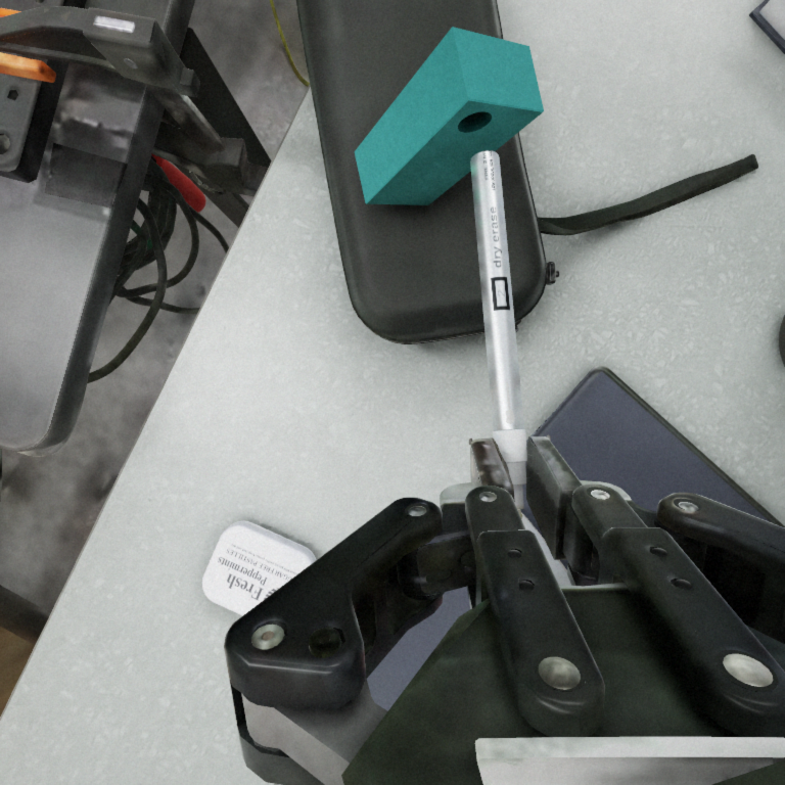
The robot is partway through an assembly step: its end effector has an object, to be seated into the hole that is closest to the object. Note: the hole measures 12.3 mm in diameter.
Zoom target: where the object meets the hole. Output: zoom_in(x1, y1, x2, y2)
zoom_in(390, 80, 600, 290)
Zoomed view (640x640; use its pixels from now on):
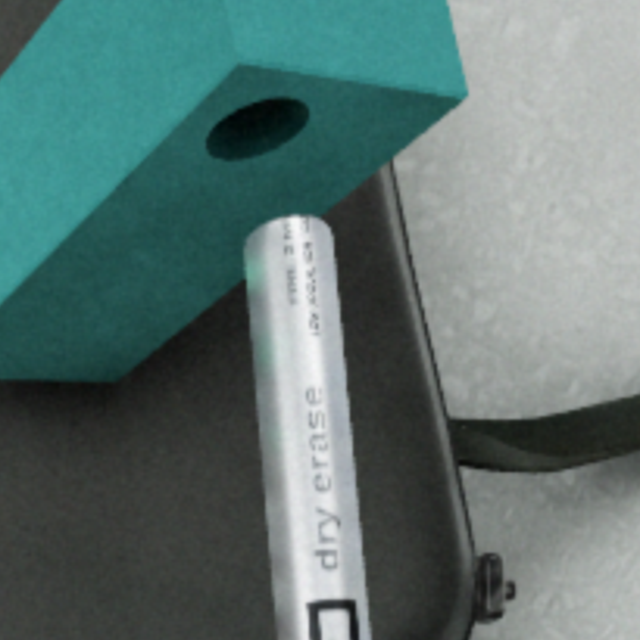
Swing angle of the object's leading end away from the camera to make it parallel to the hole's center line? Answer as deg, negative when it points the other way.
-8
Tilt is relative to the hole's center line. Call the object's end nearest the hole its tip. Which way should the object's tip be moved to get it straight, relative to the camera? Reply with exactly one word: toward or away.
toward
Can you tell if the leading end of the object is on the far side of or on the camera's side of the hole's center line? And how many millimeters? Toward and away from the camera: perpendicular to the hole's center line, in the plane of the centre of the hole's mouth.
2.7 mm to the far side
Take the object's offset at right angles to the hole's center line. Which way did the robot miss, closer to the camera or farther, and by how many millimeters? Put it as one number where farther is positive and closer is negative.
+2.7 mm
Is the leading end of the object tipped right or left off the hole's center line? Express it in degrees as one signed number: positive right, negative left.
+7
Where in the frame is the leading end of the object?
[287, 237]
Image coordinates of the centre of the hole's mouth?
[257, 130]
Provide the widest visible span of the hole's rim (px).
110
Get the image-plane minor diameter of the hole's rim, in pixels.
51
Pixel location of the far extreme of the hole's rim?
[262, 154]
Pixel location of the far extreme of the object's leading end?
[291, 260]
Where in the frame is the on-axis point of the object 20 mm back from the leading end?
[301, 396]
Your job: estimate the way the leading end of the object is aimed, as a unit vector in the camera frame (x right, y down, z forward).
[-0.06, -0.99, 0.12]
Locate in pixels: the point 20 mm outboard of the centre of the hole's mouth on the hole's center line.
[294, 295]
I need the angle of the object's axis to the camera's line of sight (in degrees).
59
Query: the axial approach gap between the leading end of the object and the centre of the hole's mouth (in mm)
12.1
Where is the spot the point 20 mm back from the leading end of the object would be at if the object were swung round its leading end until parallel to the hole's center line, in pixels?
[323, 400]
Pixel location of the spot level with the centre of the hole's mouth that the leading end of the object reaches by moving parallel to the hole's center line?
[265, 138]
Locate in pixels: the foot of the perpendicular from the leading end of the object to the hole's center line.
[279, 229]
